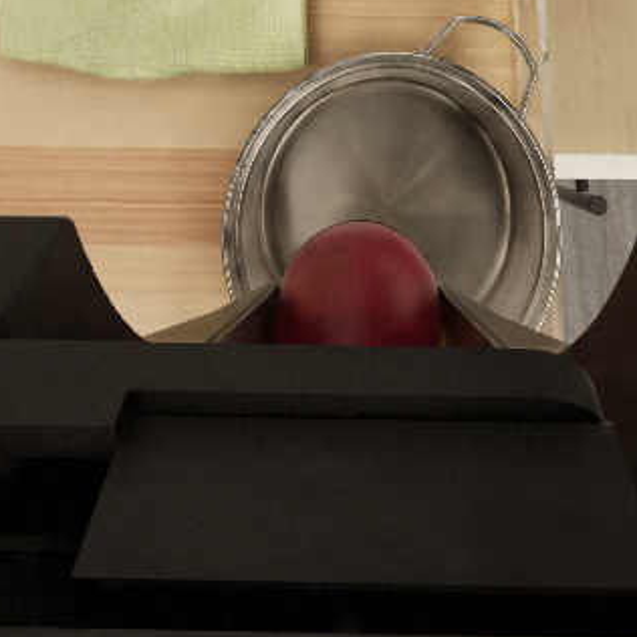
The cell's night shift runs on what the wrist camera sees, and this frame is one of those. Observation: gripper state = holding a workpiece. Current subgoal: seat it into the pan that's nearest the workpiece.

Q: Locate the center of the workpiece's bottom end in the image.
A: [357, 300]

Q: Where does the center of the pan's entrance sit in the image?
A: [393, 224]

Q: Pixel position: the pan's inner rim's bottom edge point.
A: [395, 416]

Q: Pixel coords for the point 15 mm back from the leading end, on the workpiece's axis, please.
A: [356, 336]

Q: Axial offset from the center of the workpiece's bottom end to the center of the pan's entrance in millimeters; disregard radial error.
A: Can't tell exactly from nearly end-on: roughly 5 to 25 mm. A look from the side would help.

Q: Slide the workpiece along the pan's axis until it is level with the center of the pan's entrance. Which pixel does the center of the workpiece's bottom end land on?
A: [357, 288]

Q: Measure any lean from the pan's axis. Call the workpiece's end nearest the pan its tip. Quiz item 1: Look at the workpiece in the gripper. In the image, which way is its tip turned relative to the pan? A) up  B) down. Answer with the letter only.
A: A

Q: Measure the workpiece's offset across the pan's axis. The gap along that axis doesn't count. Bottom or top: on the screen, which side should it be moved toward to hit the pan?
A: top
